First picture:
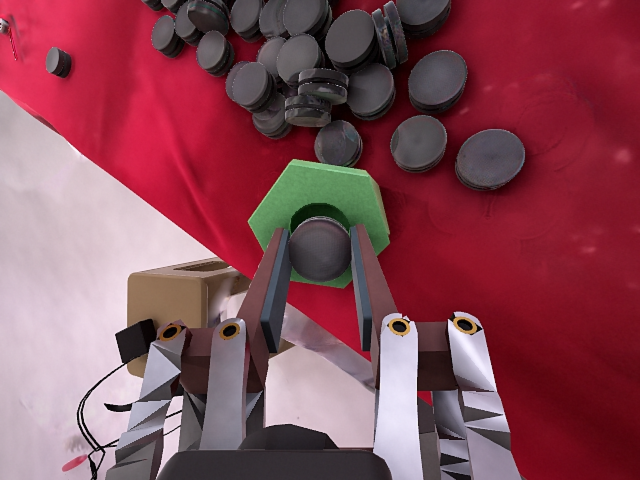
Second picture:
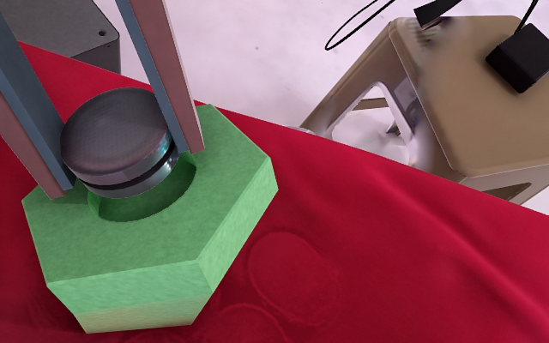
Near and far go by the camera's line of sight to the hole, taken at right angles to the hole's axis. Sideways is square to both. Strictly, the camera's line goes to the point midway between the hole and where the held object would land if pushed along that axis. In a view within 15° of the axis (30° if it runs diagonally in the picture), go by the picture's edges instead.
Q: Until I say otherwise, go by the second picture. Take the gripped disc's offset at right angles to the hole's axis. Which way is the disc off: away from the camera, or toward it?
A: away

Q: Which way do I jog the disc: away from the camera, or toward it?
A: toward

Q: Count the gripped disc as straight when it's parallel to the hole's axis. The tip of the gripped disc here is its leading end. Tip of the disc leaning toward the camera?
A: No

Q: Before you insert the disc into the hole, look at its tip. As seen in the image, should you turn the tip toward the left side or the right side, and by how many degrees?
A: The left side, 4 degrees

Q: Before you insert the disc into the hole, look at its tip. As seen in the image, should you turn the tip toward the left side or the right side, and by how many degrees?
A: The left side, 4 degrees
